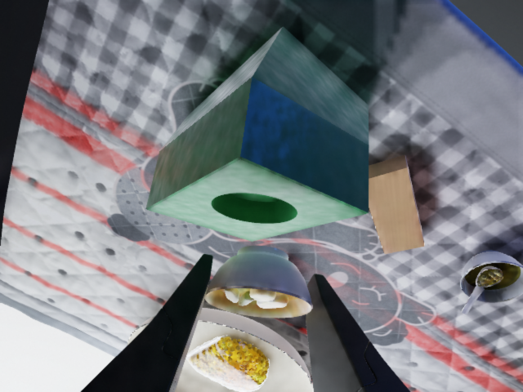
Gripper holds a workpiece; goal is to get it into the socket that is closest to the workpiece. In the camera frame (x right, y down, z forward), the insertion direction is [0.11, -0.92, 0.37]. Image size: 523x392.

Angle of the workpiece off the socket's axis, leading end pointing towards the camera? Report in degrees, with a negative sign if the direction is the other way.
-8
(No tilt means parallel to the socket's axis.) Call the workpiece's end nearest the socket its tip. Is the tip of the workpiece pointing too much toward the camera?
No
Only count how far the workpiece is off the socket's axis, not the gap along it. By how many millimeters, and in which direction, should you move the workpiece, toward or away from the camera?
14.2 mm away from the camera
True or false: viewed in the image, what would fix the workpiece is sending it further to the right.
False
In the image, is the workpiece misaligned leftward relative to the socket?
No
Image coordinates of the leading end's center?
[262, 255]
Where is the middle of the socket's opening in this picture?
[254, 209]
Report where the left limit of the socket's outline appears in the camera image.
[211, 204]
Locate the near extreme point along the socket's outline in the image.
[255, 193]
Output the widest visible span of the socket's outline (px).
86
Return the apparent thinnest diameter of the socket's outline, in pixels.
29
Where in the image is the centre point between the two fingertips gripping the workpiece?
[266, 269]
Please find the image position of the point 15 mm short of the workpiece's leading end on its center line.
[259, 291]
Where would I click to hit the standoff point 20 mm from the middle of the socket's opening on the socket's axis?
[248, 251]
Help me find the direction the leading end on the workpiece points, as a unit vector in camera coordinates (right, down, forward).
[0.10, -0.86, 0.50]
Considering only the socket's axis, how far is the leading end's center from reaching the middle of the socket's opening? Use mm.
24.5 mm
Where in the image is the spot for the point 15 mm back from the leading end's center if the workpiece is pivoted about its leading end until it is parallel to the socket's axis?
[258, 292]
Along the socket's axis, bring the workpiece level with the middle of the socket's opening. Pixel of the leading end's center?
[269, 200]
